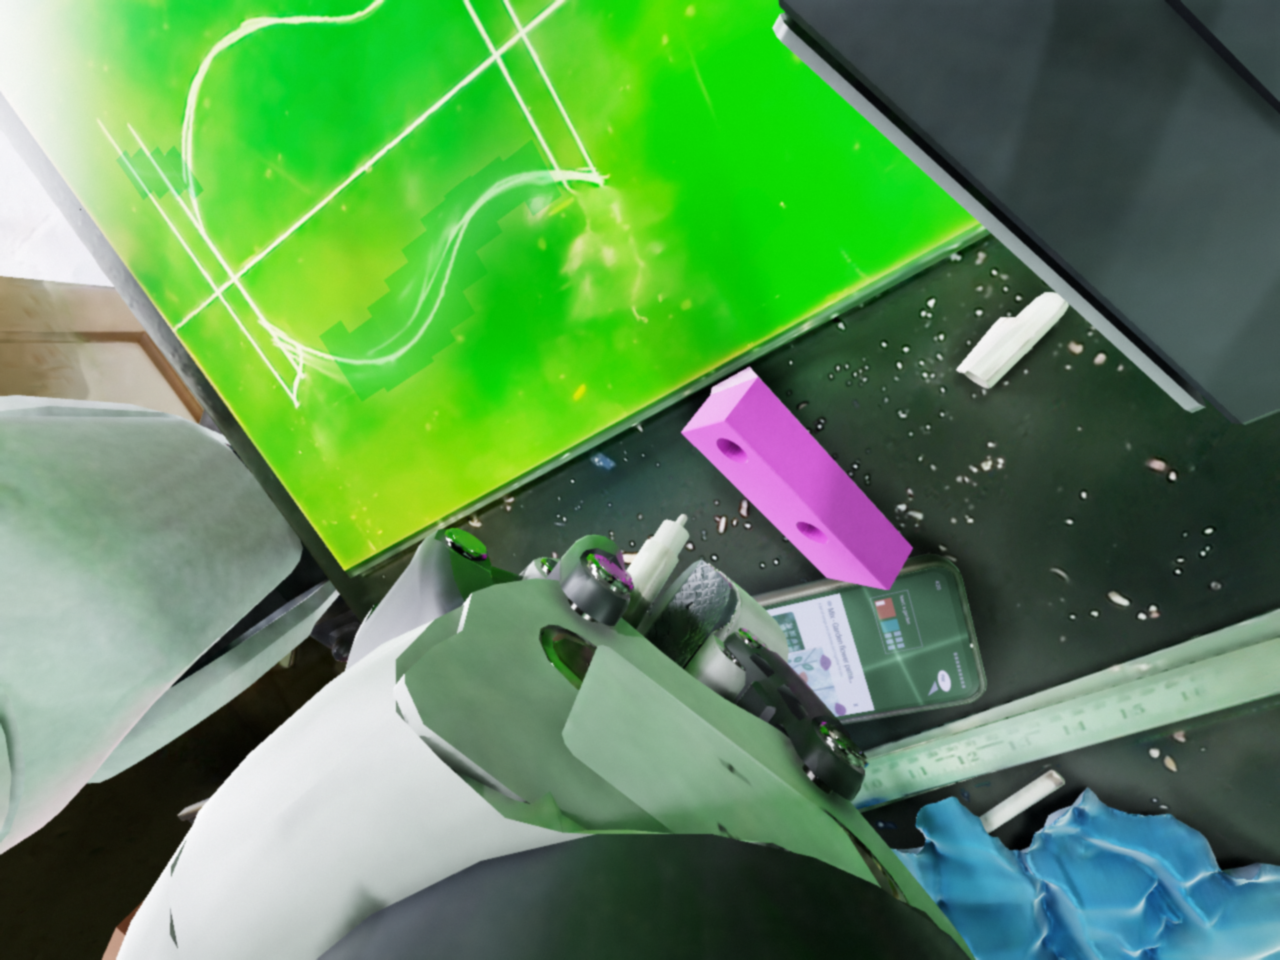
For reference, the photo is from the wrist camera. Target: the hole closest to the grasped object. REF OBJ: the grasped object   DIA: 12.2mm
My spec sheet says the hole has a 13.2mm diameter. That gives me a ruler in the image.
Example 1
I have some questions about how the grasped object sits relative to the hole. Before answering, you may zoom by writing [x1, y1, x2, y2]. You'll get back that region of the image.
[580, 380, 830, 630]
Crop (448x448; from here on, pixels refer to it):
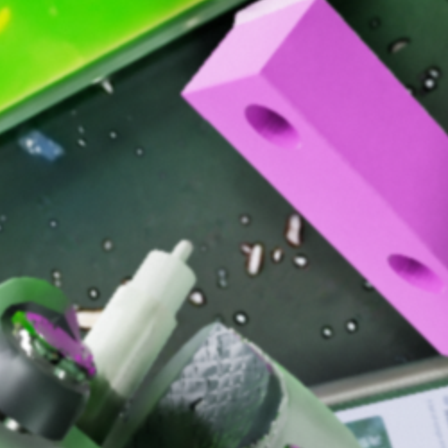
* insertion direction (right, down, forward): [0.60, -0.75, 0.27]
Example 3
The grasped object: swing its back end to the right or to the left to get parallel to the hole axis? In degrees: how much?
left, 4°
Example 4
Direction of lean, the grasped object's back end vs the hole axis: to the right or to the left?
right
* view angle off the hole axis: 65°
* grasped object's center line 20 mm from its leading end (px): (133, 328)
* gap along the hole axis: 29.9 mm
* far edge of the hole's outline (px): (264, 138)
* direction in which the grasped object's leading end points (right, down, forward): [0.53, -0.74, 0.41]
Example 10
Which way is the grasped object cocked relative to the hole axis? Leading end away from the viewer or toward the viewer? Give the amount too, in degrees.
away, 8°
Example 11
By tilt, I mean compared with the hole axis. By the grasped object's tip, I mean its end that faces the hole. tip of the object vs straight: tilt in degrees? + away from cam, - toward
+8°
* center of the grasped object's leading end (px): (188, 241)
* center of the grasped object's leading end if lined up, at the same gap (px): (185, 243)
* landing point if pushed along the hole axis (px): (276, 124)
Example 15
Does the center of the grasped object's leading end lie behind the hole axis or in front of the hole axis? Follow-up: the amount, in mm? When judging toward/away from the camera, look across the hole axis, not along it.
in front, 2.2 mm
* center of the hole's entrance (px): (272, 127)
